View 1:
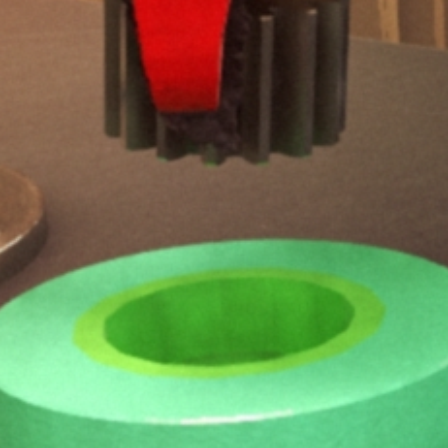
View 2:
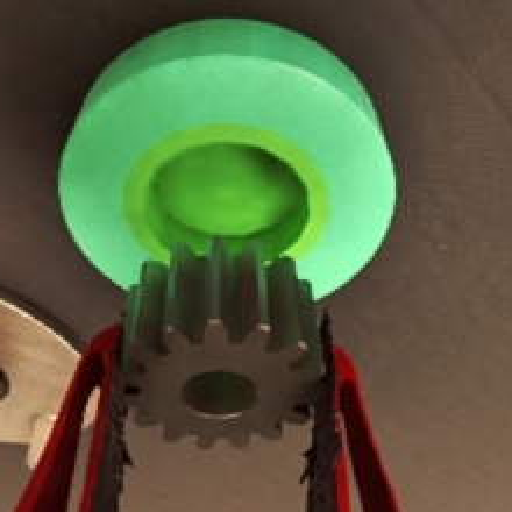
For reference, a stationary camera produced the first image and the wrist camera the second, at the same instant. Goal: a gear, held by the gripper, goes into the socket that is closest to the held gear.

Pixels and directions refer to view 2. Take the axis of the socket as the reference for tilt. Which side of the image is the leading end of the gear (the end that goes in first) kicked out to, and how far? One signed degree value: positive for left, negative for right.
2°
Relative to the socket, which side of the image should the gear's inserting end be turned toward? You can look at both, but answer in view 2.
Right
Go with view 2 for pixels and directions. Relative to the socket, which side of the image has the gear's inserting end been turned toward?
Left
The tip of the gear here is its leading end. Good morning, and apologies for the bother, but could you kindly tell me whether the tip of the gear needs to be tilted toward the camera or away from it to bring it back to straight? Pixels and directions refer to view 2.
Toward
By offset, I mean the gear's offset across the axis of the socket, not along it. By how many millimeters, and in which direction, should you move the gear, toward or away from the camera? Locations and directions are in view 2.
2.0 mm away from the camera
